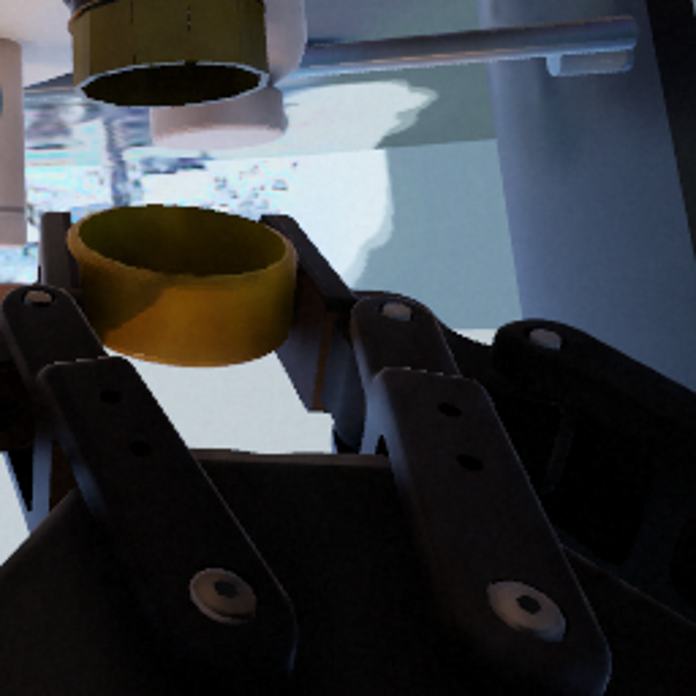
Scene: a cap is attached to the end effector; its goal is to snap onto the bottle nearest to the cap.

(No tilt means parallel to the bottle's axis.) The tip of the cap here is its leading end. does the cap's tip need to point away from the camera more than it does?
yes
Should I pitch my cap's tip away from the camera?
Yes.
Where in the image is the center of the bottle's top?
(169, 88)
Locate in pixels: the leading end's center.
(178, 234)
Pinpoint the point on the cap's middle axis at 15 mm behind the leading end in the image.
(173, 309)
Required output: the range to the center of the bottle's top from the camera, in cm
15.4 cm
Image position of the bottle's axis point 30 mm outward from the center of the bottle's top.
(179, 248)
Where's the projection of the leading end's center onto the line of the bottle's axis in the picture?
(178, 233)
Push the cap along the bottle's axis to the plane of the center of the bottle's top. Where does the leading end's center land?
(169, 93)
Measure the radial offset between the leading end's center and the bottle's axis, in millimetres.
3.9 mm
